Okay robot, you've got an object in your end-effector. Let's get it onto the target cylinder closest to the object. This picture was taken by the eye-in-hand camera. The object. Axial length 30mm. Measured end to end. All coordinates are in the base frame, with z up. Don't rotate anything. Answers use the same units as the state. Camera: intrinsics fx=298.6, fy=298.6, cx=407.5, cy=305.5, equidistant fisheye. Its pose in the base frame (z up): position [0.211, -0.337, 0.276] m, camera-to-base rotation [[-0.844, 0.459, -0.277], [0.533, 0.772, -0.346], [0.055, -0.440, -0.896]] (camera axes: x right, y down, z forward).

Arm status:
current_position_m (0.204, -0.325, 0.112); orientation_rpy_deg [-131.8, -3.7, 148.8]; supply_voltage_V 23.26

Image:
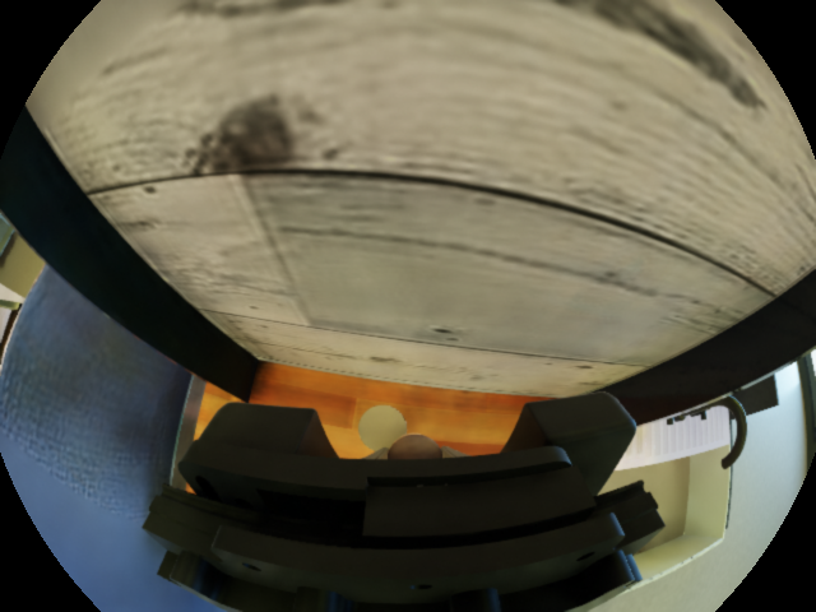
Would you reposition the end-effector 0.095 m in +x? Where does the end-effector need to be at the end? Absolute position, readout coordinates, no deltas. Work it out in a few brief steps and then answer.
Now at (0.204, -0.325, 0.112)
Move by (0.095, 0.000, 0.000)
x: 0.204 + 0.095 = 0.299
y: -0.325 + 0.000 = -0.325
z: 0.112 + 0.000 = 0.112
Final answer: (0.299, -0.325, 0.112)
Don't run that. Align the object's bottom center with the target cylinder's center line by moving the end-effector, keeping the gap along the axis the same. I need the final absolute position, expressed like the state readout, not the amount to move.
(0.210, -0.349, 0.112)
